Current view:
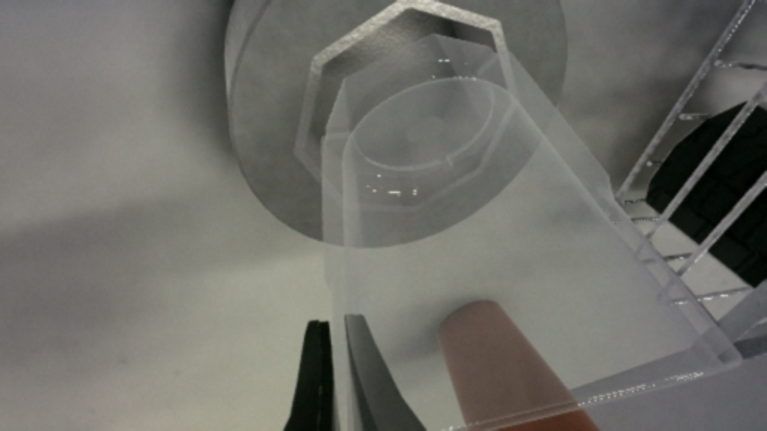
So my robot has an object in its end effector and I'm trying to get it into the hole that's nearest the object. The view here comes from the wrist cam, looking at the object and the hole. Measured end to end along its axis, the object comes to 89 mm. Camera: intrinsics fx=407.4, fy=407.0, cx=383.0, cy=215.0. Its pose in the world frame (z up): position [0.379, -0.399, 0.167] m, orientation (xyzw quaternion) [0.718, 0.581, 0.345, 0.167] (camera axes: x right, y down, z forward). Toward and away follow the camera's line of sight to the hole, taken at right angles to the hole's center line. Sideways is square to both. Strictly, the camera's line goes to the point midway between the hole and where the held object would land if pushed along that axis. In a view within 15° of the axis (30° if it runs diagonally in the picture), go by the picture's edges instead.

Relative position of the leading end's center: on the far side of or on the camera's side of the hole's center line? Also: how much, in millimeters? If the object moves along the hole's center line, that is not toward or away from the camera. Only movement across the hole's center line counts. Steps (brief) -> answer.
Leading end at (422, 121), hole at (412, 125)
Gap along the axis ≈ 11.0 mm
Pushed straight in, it lands at (410, 106)
Its miss has a component of 16.2 px towards the camera
Scale that way ≈ 2.34 px/mm
Offset = 16.2 / 2.34 = 6.9 mm
Answer: Camera's side, 6.9 mm

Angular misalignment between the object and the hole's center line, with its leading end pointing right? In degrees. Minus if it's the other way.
14

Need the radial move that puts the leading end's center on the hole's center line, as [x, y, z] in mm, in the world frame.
[7.7, 0.4, 0.0]

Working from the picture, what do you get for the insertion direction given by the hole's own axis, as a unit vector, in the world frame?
[0.00, 0.00, -1.00]

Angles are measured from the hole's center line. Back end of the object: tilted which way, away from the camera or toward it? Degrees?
Away from the camera, 13°

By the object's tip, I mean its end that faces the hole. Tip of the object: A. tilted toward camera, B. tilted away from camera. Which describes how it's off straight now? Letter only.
A
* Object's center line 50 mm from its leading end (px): (469, 260)
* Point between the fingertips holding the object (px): (341, 361)
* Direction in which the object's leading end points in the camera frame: [-0.21, -0.86, 0.47]
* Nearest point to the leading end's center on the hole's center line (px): (423, 141)
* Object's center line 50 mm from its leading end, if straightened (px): (498, 220)
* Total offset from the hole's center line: 7.7 mm
